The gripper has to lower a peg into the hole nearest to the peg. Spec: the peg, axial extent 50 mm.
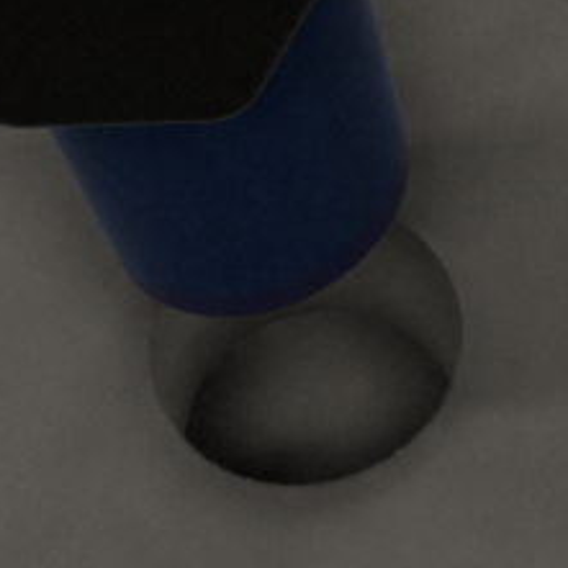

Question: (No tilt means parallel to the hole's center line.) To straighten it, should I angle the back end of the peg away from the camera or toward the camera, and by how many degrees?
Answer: Toward the camera, 7 degrees
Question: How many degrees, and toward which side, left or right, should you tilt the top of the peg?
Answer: 7 degrees, right
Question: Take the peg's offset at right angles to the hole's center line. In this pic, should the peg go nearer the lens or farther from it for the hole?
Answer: Nearer
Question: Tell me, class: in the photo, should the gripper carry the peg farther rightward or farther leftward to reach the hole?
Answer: It should carry it farther rightward.
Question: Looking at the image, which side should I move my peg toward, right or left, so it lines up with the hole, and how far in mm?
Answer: Right, 1 mm
